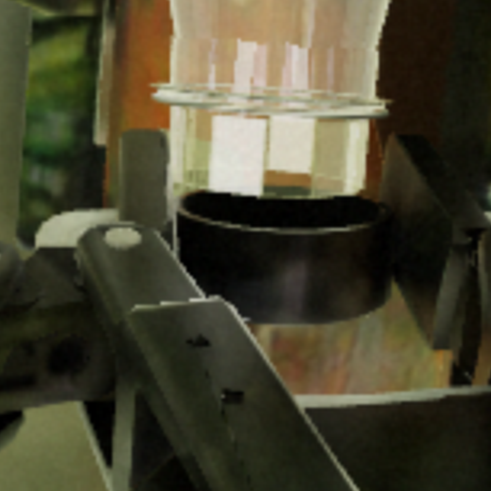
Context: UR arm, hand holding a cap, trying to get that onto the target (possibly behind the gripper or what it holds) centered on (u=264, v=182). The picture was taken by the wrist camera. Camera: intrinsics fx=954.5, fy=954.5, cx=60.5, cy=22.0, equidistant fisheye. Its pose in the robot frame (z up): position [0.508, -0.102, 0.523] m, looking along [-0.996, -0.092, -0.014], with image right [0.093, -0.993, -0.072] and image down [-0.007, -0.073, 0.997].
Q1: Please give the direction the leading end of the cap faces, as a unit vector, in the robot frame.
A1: [0.04, 0.07, -1.00]

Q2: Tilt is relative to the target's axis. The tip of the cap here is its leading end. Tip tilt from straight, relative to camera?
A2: 3.5° toward the camera.

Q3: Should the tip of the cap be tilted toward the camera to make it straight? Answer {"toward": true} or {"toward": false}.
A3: {"toward": false}

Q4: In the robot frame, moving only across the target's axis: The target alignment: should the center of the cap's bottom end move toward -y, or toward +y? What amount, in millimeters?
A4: +y, 3 mm

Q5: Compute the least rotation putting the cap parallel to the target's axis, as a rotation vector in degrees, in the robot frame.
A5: [-4, 2, 0]

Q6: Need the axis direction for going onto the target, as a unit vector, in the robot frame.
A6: [0.00, 0.00, -1.00]
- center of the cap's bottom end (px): [282, 204]
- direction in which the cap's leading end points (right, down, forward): [0.01, -1.00, -0.03]
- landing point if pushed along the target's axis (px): [284, 183]
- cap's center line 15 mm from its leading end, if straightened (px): [273, 289]
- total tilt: 4.6°
